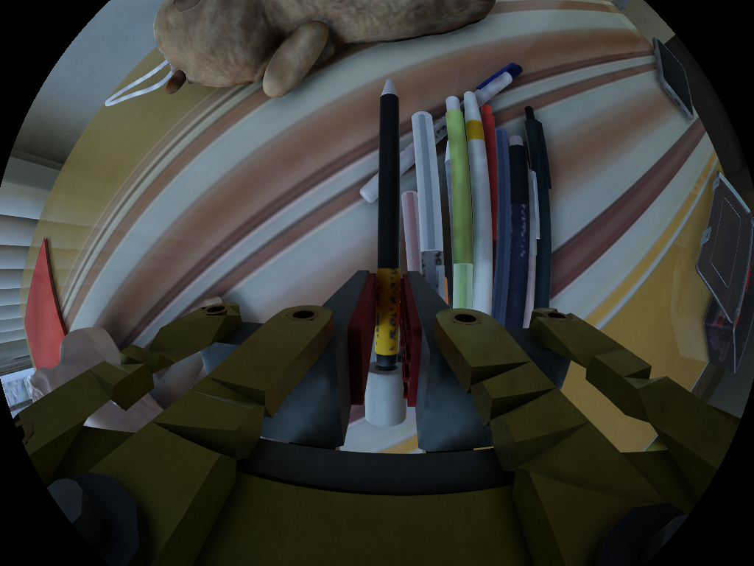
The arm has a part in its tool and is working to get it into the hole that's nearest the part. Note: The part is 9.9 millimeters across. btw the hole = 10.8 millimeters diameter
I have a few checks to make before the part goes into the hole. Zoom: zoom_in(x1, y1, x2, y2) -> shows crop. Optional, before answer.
zoom_in(310, 270, 470, 430)
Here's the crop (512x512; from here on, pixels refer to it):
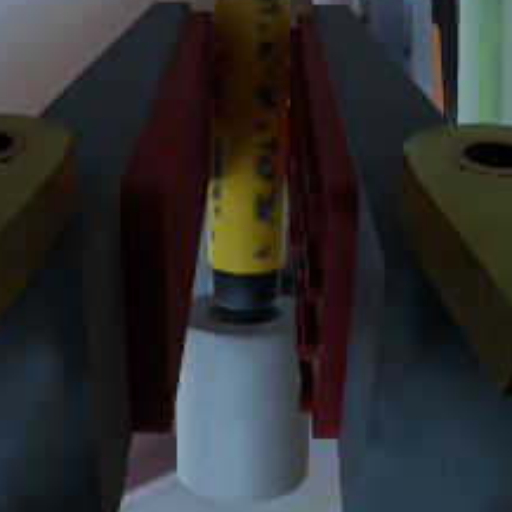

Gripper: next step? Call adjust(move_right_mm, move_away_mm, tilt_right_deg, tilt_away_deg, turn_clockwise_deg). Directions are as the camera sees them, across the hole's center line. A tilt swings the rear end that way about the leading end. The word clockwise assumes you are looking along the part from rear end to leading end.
adjust(-0.2, 8.9, -1, 1, 0)
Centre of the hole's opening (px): (243, 311)
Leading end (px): (245, 301)
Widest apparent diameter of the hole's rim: 75 px
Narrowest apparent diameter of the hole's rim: 25 px
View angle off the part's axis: 71°
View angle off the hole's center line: 70°
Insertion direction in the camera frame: [0.00, 1.00, 0.03]
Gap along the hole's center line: 4.7 mm
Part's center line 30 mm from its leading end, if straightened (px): (245, 77)
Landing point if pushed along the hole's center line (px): (245, 333)
